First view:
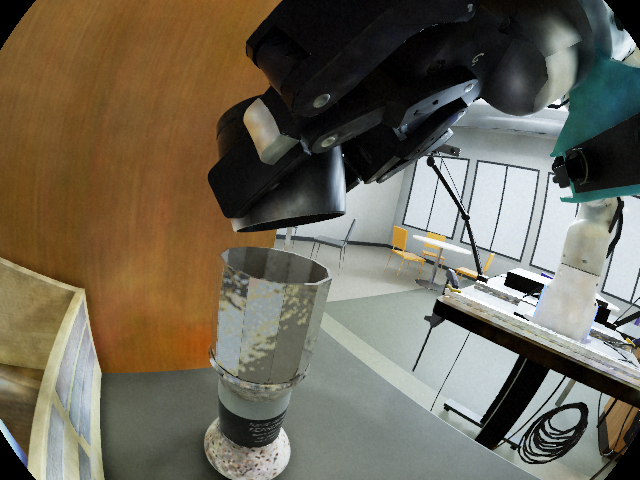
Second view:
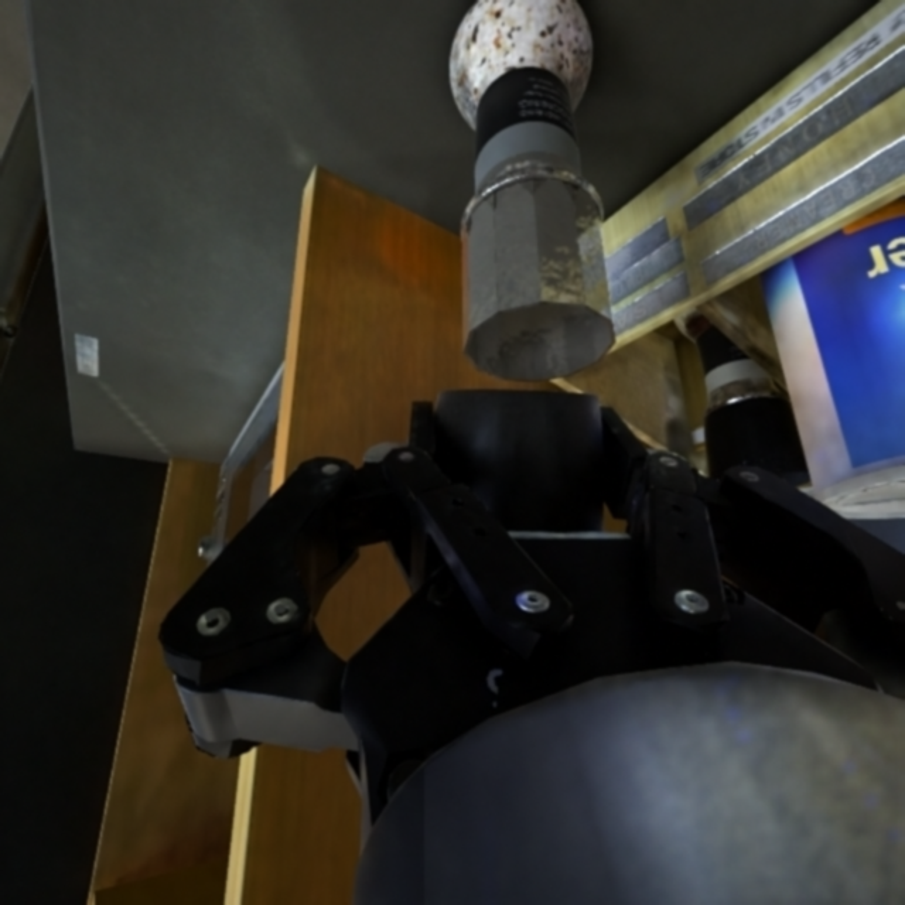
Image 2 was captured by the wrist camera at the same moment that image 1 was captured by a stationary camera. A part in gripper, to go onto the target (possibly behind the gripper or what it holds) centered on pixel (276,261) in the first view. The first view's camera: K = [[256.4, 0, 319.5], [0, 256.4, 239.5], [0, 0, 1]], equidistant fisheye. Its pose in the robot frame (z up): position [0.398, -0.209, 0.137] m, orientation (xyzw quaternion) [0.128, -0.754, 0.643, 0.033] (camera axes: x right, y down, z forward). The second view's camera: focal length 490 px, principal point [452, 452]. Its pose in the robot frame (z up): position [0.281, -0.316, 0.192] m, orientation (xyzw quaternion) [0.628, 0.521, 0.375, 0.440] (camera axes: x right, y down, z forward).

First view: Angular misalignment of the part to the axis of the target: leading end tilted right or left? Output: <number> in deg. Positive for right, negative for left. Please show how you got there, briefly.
Leading end at [290, 223]
10 mm back along its center line: [287, 202]
If it were straight, that would be at [295, 202]
The difference has a component of 7.9 px left
At about 2.23 px/mm, that's 7.9 / 2.23 = 3.5 mm
Its back end leans asin(3.5 / 10) = 20° that way, so its leading end points right
=> +20
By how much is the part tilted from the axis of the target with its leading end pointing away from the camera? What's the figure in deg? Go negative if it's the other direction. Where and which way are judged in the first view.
-13
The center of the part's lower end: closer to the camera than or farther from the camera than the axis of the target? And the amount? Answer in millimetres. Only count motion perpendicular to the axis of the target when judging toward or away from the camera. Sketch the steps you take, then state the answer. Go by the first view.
The first view: leading end at [290, 223], target at [276, 261]
The second view: leading end at [516, 393], target at [538, 347]
Let g be the gap along the axis, d the offset away from the first view's camera, and s the offset to the right in the first view
s ≈ 3.1 mm
In the first view it looks 17.9 mm out along the axis: 0.96 g + 0.29 d = 17.9
In the second view it looks -8.1 mm across the axis (right is positive): -0.97 d - 0.23 s = -8.1
Solving: g = 16.3 mm, d = 7.6 mm
=> 7.6 mm farther
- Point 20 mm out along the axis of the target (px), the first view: [284, 216]
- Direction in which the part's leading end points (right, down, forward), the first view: [0.17, 0.99, 0.00]
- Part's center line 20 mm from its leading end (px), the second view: [514, 454]
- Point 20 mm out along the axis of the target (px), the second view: [543, 402]
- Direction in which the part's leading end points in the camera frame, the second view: [0.03, -1.00, -0.08]
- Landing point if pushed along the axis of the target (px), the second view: [513, 348]
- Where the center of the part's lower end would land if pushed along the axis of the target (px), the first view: [283, 258]
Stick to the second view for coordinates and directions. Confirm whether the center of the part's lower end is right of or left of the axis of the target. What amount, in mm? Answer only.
8.1 mm left
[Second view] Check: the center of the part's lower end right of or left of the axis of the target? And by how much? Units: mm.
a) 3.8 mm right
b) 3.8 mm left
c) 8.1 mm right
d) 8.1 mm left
d
